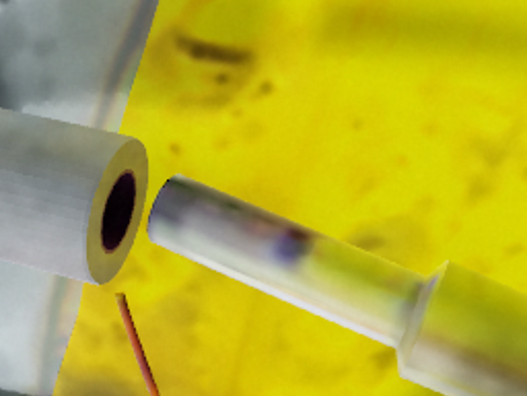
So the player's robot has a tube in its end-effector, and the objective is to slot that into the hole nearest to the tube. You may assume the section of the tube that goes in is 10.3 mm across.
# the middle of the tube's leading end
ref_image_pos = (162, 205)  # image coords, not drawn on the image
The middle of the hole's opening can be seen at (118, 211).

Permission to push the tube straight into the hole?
No. Swing the tube's tail end 8 degrees toward the top of the picture, pivoting on its leading end. Shift the tube 0.22 cm toward the bottom of the picture and 0.21 cm to the far side. Then push it straight in.
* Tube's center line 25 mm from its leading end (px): (317, 273)
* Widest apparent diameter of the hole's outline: 80 px
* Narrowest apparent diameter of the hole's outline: 27 px
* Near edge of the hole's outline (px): (104, 208)
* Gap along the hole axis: 0.74 cm
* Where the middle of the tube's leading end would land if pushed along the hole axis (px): (117, 195)
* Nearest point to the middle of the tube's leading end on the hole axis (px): (162, 222)
